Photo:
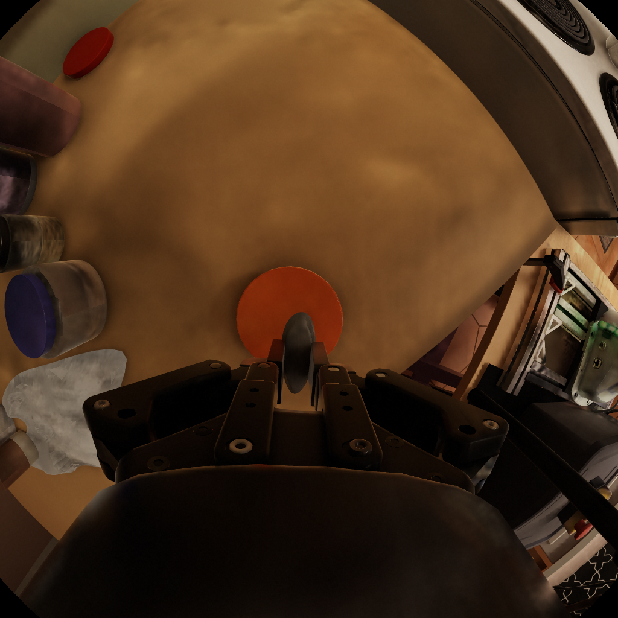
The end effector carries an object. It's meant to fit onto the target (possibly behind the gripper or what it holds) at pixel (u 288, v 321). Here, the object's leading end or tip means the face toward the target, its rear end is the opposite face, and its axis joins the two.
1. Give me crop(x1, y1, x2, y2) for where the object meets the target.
crop(200, 200, 450, 450)
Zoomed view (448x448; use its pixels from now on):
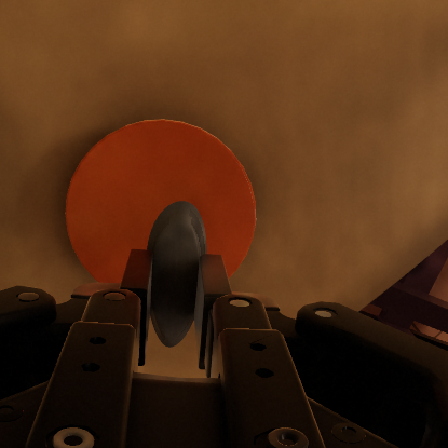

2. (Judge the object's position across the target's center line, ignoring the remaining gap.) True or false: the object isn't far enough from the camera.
False

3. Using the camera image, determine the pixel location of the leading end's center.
(175, 278)

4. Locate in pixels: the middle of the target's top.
(159, 217)

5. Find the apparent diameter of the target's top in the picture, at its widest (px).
192

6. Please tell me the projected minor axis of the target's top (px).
185

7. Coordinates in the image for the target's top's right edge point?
(255, 230)

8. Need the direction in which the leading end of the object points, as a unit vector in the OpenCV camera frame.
[-0.02, -0.22, 0.97]

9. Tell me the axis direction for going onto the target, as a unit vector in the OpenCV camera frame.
[-0.01, -0.20, 0.98]

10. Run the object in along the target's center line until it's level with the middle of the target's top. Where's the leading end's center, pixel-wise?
(178, 236)
